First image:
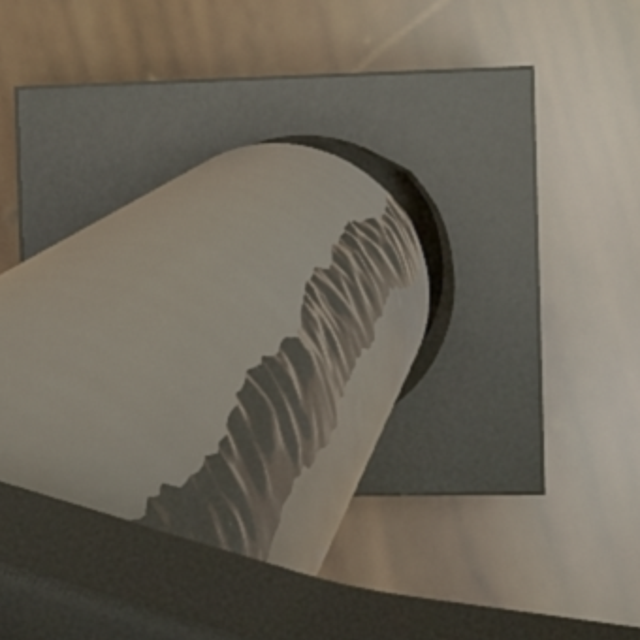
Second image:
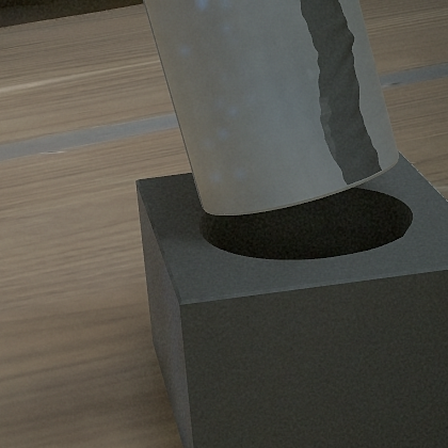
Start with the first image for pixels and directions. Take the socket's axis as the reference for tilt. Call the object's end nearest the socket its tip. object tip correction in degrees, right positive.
-9
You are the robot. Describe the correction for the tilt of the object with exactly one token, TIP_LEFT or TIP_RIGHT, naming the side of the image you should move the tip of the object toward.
TIP_LEFT
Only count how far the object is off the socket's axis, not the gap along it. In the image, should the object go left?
No
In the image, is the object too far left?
Yes
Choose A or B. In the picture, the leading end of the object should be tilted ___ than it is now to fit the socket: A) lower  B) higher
A
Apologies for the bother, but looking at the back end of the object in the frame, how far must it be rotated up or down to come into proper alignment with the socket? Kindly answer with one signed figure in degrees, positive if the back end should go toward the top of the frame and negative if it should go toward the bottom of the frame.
+10°
